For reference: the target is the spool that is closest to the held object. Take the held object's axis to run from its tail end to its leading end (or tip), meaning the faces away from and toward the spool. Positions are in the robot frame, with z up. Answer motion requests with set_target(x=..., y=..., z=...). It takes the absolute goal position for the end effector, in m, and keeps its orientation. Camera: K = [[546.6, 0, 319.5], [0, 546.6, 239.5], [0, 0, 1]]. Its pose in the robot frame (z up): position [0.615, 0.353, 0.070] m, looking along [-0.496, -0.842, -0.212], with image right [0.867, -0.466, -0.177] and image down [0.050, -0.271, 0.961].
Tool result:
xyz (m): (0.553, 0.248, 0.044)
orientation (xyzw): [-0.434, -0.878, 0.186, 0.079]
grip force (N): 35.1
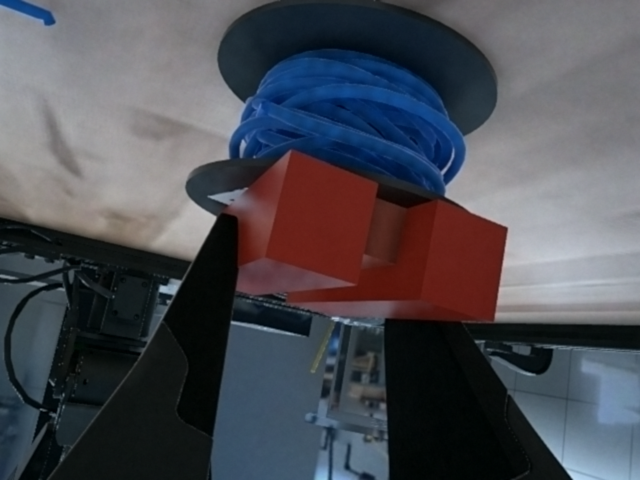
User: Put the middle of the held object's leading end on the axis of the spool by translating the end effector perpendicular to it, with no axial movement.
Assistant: set_target(x=0.547, y=0.241, z=0.044)
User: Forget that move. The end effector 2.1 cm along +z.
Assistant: set_target(x=0.553, y=0.248, z=0.065)
